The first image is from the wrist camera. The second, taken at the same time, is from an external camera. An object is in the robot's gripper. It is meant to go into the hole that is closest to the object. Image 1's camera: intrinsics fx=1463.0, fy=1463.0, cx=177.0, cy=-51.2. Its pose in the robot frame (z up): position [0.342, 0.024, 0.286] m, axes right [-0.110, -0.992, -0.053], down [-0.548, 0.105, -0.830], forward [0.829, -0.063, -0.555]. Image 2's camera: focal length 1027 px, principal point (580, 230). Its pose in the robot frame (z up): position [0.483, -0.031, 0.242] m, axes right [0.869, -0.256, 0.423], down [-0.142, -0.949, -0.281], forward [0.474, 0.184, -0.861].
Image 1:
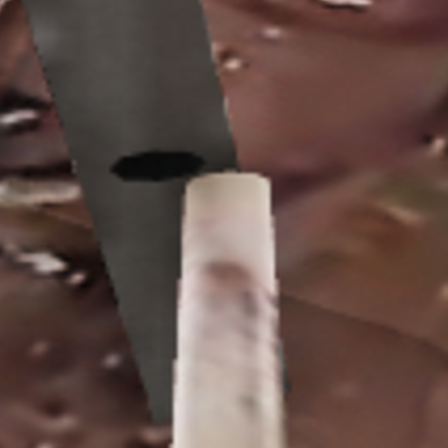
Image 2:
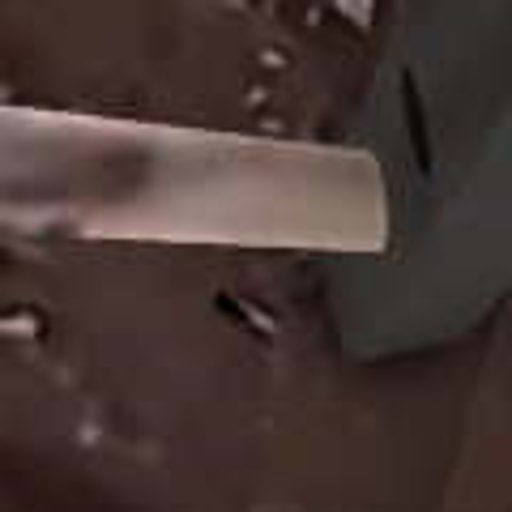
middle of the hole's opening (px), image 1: (157, 166)
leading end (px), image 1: (227, 183)
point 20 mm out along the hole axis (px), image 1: (169, 248)
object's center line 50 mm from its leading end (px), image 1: (228, 348)
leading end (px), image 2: (376, 201)
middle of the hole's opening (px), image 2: (415, 122)
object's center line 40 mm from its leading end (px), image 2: (45, 171)
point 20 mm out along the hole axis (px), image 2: (270, 136)
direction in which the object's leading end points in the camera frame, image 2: [0.74, 0.06, 0.67]
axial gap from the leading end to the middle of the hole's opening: 9 mm
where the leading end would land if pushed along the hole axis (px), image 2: (438, 192)
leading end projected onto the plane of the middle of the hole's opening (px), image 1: (220, 149)
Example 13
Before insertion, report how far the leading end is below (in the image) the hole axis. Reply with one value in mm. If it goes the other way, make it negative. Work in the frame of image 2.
+10
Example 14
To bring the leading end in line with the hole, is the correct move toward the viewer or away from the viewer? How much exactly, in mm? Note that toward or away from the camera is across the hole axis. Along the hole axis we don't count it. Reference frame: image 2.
away, 5 mm
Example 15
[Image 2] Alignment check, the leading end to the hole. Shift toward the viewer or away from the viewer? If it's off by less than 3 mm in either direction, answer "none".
away
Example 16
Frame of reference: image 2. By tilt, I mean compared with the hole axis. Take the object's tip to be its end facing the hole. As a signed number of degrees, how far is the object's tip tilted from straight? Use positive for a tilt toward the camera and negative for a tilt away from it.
-13.8°
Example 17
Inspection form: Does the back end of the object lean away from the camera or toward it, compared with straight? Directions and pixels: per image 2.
The back end leans 13.8° toward the camera.
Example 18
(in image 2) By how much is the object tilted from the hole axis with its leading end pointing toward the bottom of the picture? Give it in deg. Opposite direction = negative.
+11.6
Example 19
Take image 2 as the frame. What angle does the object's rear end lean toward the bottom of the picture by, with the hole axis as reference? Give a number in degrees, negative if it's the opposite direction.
-11.6
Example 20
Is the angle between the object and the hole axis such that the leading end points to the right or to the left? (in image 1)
right
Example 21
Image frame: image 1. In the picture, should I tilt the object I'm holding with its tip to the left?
Yes
